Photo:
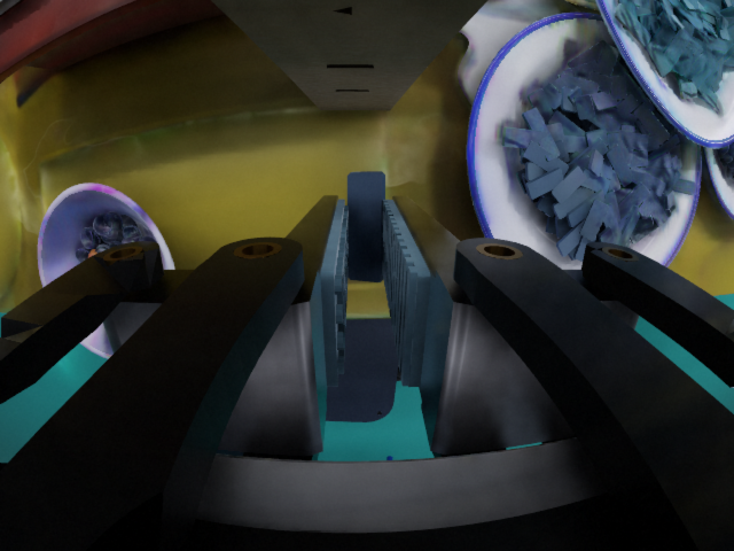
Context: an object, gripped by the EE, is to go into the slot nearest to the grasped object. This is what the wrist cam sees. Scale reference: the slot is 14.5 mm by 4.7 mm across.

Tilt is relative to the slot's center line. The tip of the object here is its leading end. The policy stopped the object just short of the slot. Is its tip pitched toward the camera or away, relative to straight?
Its tip is pitched away from the camera.
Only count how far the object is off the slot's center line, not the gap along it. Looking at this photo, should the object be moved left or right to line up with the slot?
It should be moved left.
